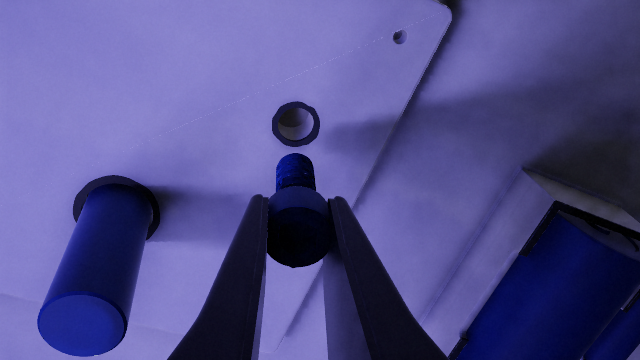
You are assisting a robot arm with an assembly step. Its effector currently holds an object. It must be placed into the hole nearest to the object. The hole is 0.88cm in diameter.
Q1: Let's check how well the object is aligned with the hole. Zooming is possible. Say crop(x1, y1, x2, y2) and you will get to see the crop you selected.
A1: crop(150, 40, 370, 260)
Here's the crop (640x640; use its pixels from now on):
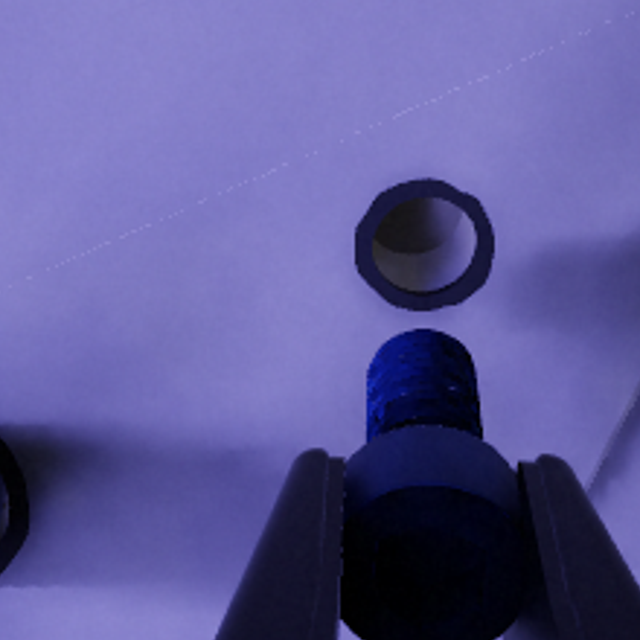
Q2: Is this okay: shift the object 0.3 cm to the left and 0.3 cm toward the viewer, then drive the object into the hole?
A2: Not yet. That move goes the wrong way. Tilt the object's rear end 6° to the right and 2° away from the viewer, pivoting on its leading end. Shift the object 0.3 cm to the right and 0.3 cm toward the viewer. Then guide it straight in.
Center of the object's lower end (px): (422, 375)
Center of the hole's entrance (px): (425, 247)
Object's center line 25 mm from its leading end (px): (424, 550)
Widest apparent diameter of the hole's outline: 106 px
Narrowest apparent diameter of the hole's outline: 97 px
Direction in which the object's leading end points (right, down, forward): [-0.04, -0.45, 0.89]
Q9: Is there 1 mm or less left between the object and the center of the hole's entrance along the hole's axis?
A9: No
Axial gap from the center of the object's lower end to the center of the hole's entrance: 1.7 cm
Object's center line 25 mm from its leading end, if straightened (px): (468, 552)
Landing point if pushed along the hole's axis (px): (398, 286)
